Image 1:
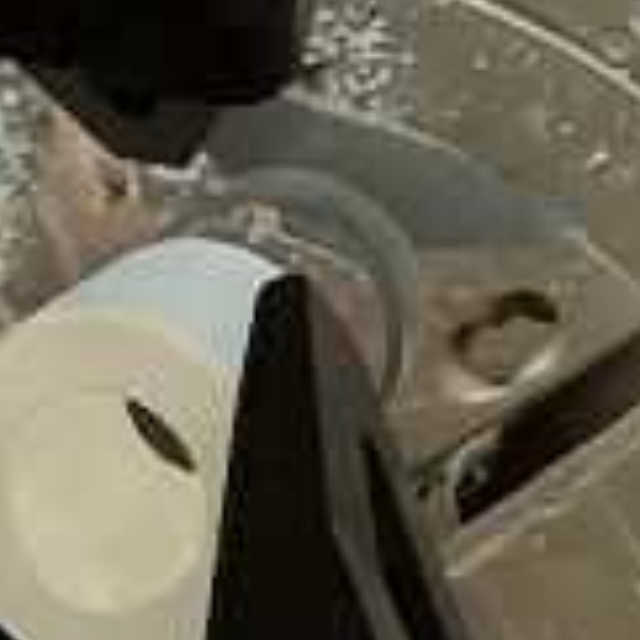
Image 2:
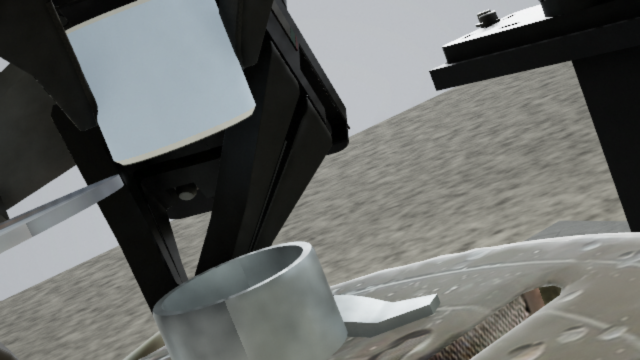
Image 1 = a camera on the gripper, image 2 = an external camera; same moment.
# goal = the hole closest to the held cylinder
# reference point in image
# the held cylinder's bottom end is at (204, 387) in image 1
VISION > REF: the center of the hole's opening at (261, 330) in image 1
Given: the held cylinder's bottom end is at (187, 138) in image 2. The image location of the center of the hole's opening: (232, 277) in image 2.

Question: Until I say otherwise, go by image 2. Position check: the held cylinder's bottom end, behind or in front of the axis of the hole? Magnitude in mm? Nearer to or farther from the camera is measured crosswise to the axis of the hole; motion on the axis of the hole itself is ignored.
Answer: 2 mm behind
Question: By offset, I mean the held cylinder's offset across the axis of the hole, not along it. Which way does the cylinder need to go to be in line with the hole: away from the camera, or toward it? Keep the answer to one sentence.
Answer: It needs to go toward the camera.
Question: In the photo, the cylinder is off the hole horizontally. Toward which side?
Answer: The right side
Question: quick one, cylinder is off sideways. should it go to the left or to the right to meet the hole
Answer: to the left
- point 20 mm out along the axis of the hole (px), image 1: (221, 375)
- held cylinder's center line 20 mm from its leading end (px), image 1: (145, 451)
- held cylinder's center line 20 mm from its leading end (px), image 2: (154, 56)
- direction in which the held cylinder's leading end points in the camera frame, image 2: [0.36, 0.92, 0.16]
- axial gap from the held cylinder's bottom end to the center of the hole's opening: 33 mm
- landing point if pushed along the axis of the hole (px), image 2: (242, 270)
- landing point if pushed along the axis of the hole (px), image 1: (275, 310)
